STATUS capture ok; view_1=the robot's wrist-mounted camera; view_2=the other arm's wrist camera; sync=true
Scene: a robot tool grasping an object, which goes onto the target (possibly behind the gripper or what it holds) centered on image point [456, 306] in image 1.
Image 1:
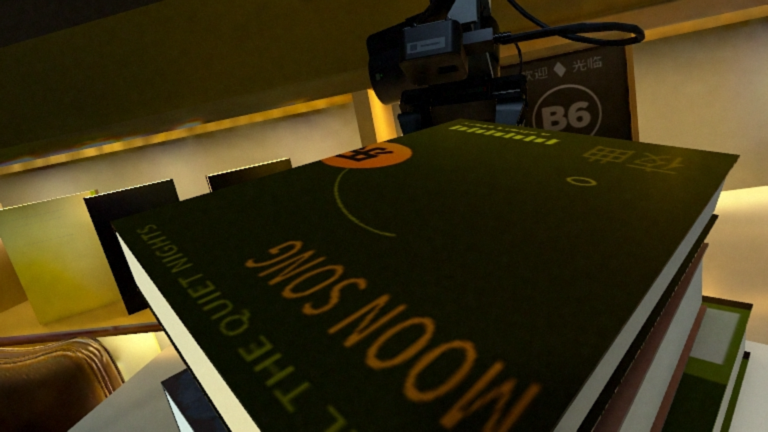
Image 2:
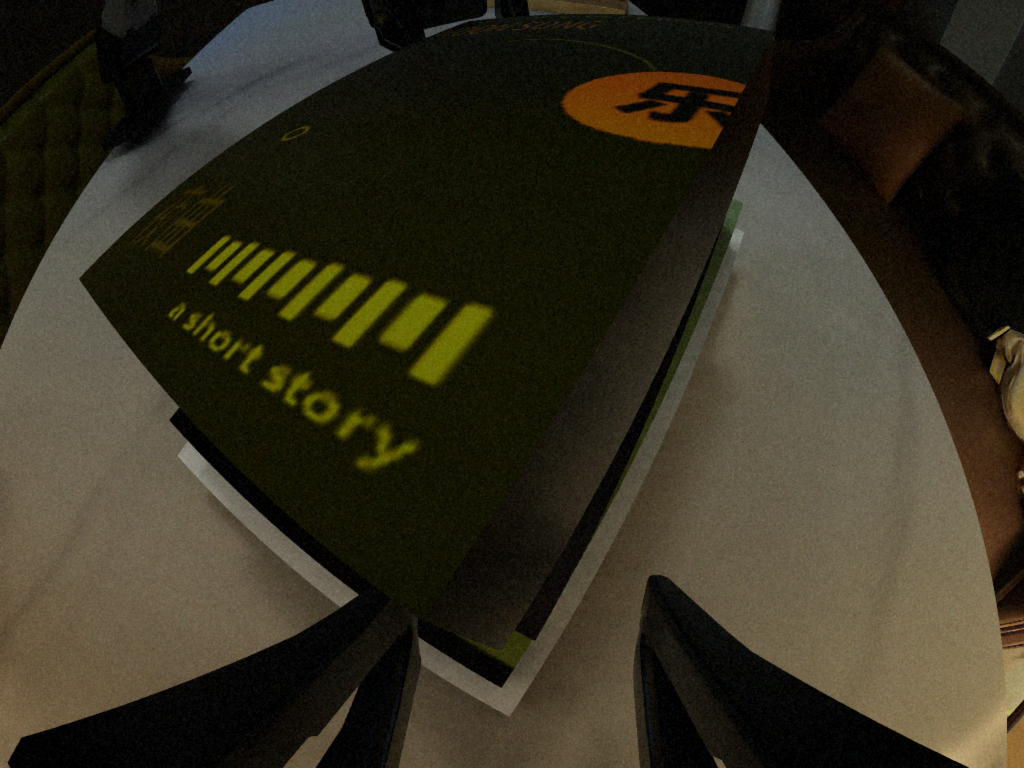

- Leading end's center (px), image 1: [452, 251]
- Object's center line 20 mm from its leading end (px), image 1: [453, 209]
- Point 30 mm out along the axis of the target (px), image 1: [446, 245]
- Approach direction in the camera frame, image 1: [0.19, 0.95, 0.24]
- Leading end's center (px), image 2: [481, 168]
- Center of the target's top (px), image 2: [490, 229]
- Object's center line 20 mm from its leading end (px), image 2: [467, 111]
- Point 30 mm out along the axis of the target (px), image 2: [488, 161]
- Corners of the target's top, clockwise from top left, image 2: [155, 370], [474, 80], [742, 165], [535, 642]
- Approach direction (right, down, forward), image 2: [-0.01, 0.48, 0.88]
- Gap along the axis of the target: 27.2 mm
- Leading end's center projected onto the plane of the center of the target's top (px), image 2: [484, 230]
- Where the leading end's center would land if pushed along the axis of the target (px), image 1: [460, 306]
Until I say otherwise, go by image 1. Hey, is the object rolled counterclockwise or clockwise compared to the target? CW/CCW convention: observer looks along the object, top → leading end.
Clockwise
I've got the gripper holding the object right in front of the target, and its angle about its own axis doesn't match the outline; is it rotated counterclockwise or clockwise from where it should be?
It's rotated 2° clockwise from where it should be.
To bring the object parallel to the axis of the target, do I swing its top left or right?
Left
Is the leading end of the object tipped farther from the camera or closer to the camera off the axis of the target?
Farther
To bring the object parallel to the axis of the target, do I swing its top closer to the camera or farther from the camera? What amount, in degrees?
10° farther
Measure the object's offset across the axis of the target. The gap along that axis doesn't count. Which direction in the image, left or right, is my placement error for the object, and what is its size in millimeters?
Right, 2.1 mm
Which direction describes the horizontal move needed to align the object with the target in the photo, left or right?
Left
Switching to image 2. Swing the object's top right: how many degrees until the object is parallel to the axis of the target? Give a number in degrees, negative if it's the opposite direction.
+10
